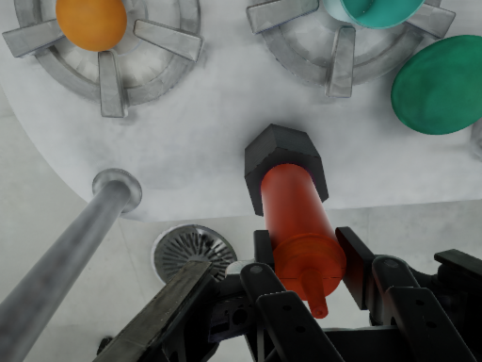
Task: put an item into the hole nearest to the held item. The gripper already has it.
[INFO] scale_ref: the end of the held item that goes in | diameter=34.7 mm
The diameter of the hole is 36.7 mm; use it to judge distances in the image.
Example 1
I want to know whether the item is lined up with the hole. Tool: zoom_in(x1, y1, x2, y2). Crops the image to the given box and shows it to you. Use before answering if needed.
zoom_in(210, 110, 440, 340)
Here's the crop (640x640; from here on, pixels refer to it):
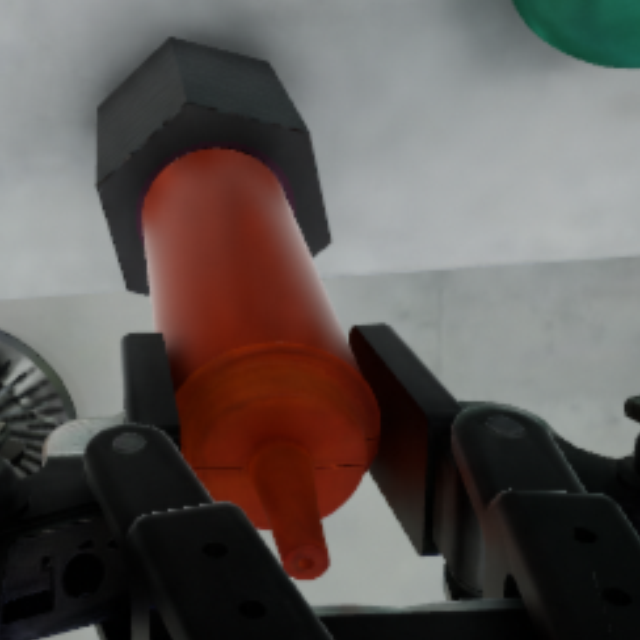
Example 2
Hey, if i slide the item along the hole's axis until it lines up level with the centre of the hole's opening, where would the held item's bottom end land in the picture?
(210, 201)
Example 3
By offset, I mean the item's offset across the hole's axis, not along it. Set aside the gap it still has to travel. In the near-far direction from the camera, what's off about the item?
It's too near the camera.
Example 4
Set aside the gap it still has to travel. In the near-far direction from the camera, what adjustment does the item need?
Move it farther from the camera.
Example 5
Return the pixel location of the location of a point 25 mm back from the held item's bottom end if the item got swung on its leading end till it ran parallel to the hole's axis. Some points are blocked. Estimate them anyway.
(225, 262)
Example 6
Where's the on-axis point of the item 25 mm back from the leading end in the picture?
(226, 262)
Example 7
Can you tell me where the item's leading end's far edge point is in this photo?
(229, 274)
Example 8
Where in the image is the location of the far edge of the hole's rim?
(231, 277)
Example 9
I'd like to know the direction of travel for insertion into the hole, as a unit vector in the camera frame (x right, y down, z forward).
[0.02, -0.40, 0.91]
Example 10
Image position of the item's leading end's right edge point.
(284, 196)
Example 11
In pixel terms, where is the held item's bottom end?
(213, 213)
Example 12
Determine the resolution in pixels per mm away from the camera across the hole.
3.6
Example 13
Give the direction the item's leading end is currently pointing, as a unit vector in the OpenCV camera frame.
[0.01, -0.41, 0.91]
